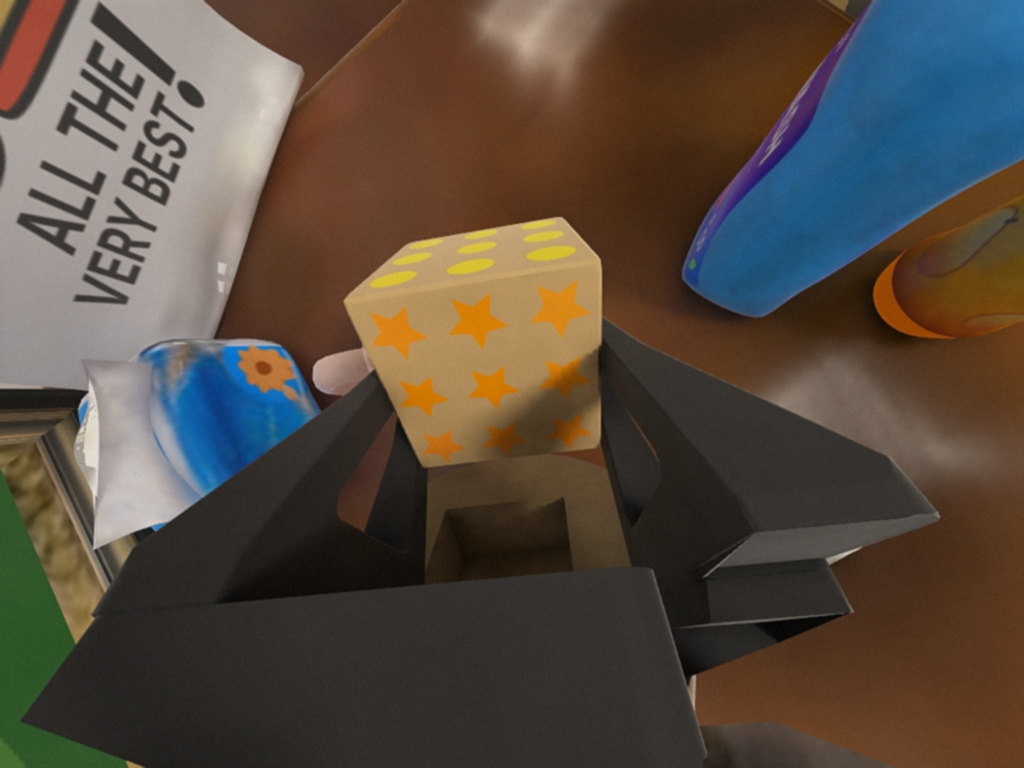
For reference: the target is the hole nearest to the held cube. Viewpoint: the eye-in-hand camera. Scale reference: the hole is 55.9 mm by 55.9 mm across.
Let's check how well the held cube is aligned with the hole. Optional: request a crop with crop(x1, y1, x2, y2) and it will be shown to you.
crop(170, 100, 780, 710)
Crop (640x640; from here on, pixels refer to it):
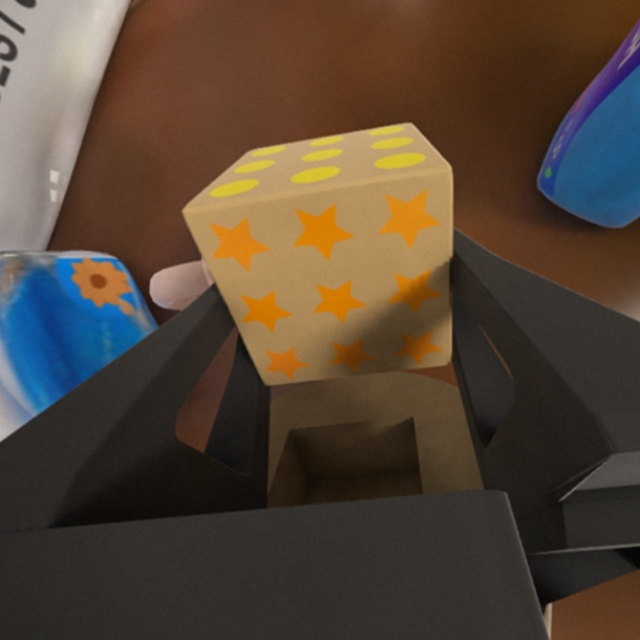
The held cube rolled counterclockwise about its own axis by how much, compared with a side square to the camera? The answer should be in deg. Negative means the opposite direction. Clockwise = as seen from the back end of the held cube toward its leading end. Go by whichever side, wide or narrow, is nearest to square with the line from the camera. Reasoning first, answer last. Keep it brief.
Across its leading end, its midline runs from [280, 327] to [433, 308]
Square to the camera, that would run from [279, 333] to [431, 302]
So it's rolled about 7° clockwise
Answer: -7
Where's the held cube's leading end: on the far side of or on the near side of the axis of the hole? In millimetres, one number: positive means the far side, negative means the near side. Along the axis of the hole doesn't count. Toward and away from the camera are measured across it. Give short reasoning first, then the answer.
Leading end at [355, 318], hole at [343, 479]
Gap along the axis ≈ 54.3 mm
Pushed straight in, it lands at [381, 435]
Its miss has a component of 30.7 px to the far side
Scale that way ≈ 2.06 px/mm
Offset = 30.7 / 2.06 = 14.9 mm
Answer: +14.9
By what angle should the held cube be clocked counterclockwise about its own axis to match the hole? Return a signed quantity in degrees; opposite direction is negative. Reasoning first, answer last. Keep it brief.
Across its leading end, its midline runs from [280, 327] to [433, 308]
Matched to the hole, that would run from [281, 326] to [434, 309]
So it's rolled about 2° counterclockwise
Answer: -2
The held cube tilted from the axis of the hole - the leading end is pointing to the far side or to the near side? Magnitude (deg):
far side, 13°
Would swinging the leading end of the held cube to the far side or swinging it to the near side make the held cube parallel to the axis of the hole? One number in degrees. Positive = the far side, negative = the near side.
-13
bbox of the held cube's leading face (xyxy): [263, 268, 452, 388]
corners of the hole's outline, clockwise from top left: [289, 429], [413, 416], [431, 560], [242, 569]
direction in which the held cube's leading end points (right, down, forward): [0.15, 0.80, 0.57]
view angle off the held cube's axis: 52°
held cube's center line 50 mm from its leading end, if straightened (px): [322, 168]
